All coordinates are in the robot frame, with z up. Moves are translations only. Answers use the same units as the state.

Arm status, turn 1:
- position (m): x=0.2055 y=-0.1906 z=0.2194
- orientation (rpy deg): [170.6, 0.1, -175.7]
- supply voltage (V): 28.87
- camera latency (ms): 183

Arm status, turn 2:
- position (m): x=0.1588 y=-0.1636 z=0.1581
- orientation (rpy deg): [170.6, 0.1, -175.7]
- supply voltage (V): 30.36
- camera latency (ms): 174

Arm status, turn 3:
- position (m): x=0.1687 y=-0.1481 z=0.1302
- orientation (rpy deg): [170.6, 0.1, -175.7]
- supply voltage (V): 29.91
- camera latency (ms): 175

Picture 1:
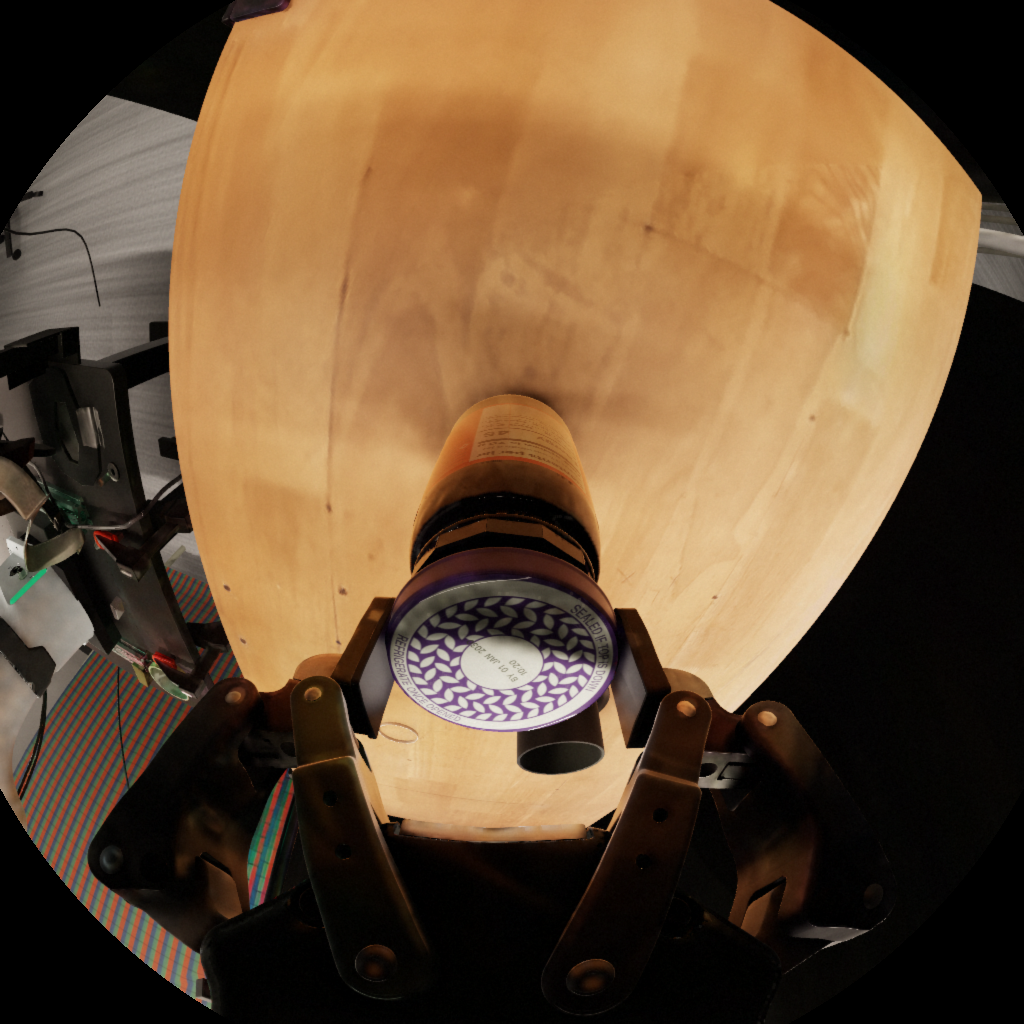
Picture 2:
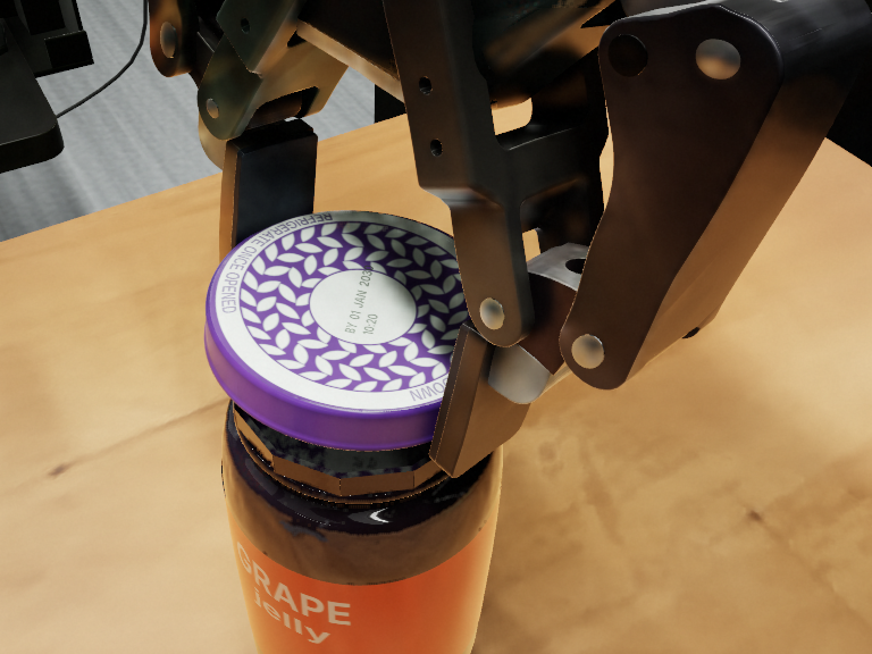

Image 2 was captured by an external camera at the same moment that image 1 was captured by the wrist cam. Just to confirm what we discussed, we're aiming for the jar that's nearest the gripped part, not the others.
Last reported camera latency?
175 ms
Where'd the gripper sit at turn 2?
x=0.1588 y=-0.1636 z=0.1581
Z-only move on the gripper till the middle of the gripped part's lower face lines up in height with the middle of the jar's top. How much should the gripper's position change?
x=0.0000 y=0.0000 z=-0.0132
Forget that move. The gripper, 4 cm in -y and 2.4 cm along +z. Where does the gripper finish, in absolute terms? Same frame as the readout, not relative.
x=0.1687 y=-0.1881 z=0.1542
